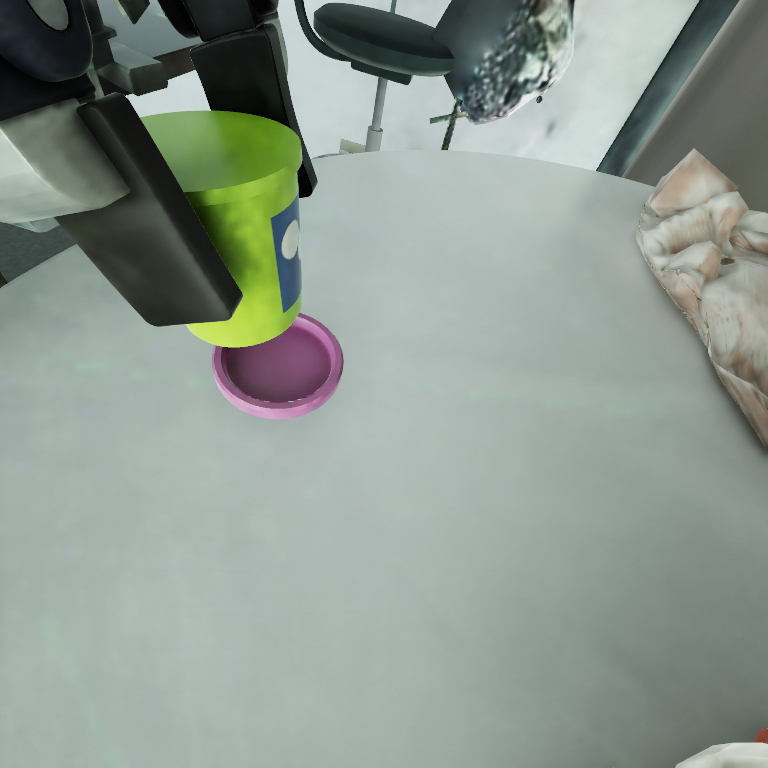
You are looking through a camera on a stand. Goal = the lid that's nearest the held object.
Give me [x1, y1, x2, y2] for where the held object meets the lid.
[0, 50, 400, 450]
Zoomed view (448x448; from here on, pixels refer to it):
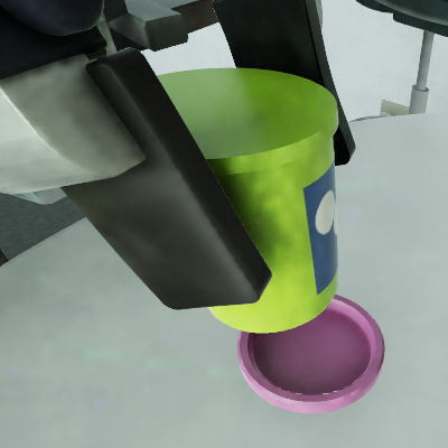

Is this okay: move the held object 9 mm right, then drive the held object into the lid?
Not yet. Tilt the held object's back end 6° right and 4° closer to the camera, pivoting on its leading end. Then make that move, and slide it straight in.

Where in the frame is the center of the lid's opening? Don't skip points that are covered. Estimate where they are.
x=312, y=340

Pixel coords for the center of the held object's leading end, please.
x=275, y=288

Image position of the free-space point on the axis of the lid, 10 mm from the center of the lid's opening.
x=311, y=320

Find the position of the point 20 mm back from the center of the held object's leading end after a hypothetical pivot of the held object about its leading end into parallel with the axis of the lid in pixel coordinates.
x=266, y=226

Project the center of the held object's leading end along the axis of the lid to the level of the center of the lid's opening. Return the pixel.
x=283, y=342
